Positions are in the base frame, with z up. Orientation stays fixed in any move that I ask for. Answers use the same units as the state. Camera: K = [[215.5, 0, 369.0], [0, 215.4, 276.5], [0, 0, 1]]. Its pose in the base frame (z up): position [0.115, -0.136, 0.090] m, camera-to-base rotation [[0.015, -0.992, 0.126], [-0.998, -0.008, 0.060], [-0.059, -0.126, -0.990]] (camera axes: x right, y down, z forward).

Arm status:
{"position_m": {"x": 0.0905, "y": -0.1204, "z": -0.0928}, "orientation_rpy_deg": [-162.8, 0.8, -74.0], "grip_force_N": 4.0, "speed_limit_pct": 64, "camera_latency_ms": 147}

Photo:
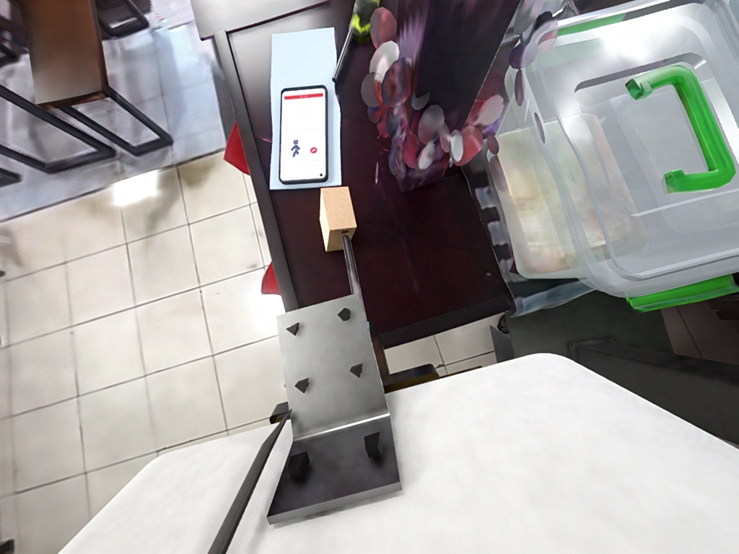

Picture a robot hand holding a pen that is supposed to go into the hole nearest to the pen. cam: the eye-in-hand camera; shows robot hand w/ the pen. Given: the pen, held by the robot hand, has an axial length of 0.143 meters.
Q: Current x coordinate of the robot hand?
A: 0.0905 m
